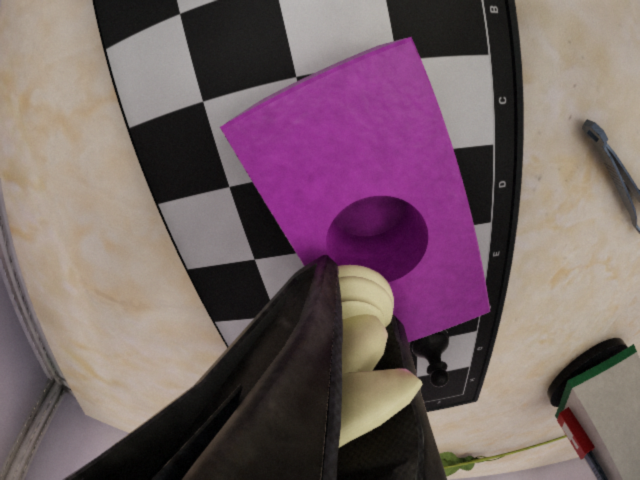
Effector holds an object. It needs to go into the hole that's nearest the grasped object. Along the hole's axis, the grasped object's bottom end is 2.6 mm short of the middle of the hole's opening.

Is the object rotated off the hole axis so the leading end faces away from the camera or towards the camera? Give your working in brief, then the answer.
If it were straight, the object would be seen about 42° from end-on
It's seen about 40° from end-on
Its rear end leans 42 - 40 = 2° towards the camera, so its leading end points away from the camera
Final answer: away
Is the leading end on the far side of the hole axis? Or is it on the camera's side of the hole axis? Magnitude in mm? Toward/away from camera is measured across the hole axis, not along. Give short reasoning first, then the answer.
Leading end at (347, 301), hole at (378, 243)
Gap along the axis ≈ 2.6 mm
Pushed straight in, it lands at (346, 295)
Its miss has a component of 46.6 px away from the camera
Scale that way ≈ 2.99 px/mm
Offset = 46.6 / 2.99 = 15.6 mm
Final answer: far side, 15.6 mm
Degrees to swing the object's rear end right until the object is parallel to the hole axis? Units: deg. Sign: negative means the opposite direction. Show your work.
Leading end at (347, 301)
30 mm back along its center line: (356, 392)
If it were straight, that would be at (352, 395)
The difference has a component of 4.3 px right
At about 4.79 px/mm, that's 4.3 / 4.79 = 0.9 mm
Its rear end leans asin(0.9 / 30) = 2° that way, so its leading end points left
Final answer: -2
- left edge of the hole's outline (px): (326, 251)
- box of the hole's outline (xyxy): [325, 195, 428, 284]
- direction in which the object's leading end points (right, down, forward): [0.00, -0.49, 0.87]
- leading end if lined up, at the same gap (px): (379, 249)
